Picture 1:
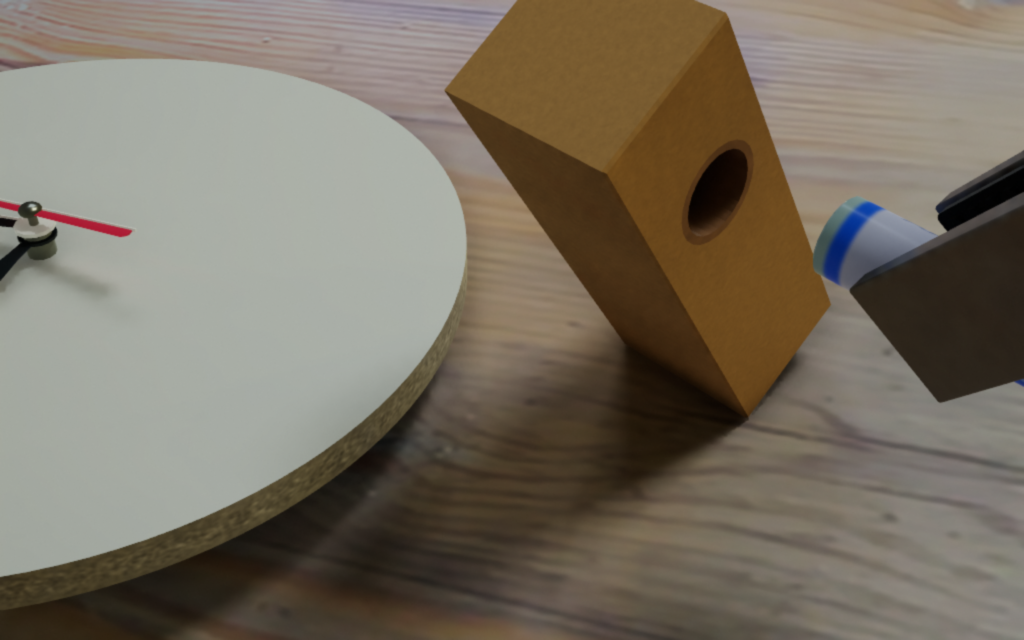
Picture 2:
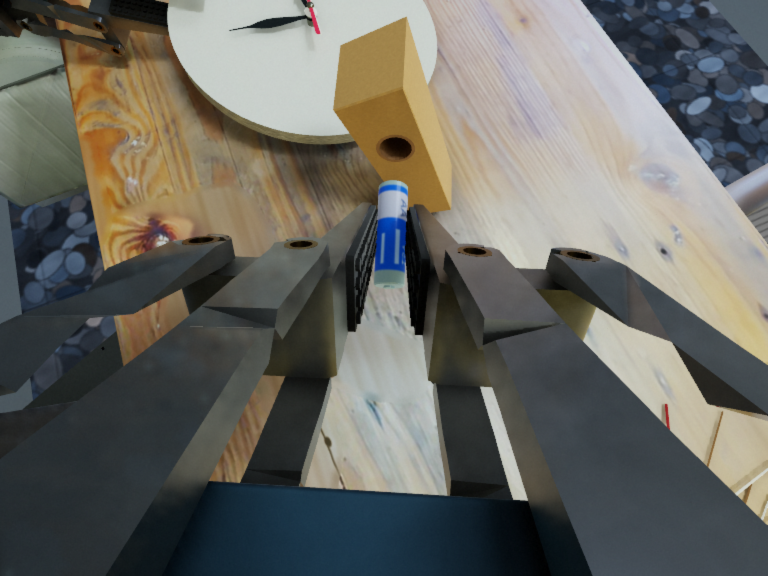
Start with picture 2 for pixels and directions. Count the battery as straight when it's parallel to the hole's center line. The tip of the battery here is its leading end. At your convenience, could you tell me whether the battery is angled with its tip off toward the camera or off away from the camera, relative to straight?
Toward
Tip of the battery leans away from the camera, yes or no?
No
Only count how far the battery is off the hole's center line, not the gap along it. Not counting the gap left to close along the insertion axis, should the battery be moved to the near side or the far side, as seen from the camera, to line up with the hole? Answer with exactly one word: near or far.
far
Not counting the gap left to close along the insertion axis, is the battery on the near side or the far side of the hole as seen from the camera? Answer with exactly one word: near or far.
near
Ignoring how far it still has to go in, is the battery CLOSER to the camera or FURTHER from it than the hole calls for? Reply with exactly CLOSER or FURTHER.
CLOSER
